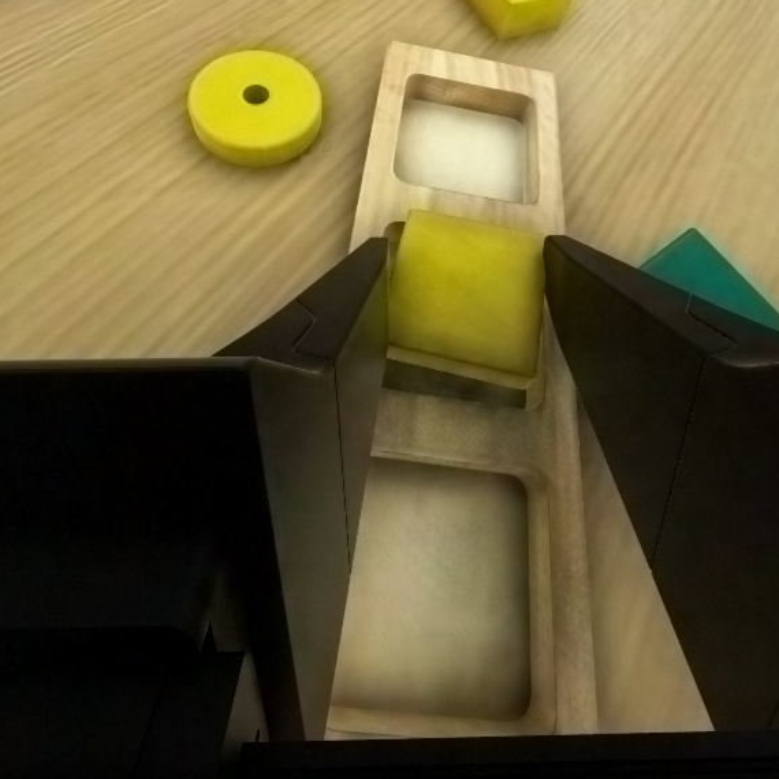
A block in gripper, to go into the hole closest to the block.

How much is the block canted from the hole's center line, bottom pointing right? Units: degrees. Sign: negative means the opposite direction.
9
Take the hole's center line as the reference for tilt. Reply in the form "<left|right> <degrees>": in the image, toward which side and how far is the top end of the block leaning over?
left 9
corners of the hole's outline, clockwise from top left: [384, 218], [541, 245], [546, 412], [359, 385]
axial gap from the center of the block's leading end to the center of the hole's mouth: 3 mm
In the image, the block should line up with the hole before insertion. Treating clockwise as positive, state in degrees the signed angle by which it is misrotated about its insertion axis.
+7°
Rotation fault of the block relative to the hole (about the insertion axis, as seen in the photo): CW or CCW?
CW
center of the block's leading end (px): [462, 303]
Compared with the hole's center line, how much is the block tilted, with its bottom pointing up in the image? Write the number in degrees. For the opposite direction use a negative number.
-2
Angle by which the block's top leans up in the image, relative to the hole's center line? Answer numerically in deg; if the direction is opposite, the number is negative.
2
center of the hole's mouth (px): [459, 308]
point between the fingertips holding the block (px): [460, 260]
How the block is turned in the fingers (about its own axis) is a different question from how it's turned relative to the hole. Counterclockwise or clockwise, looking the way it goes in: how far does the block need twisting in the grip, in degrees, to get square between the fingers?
counterclockwise, 14 degrees
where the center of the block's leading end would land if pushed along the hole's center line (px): [459, 308]
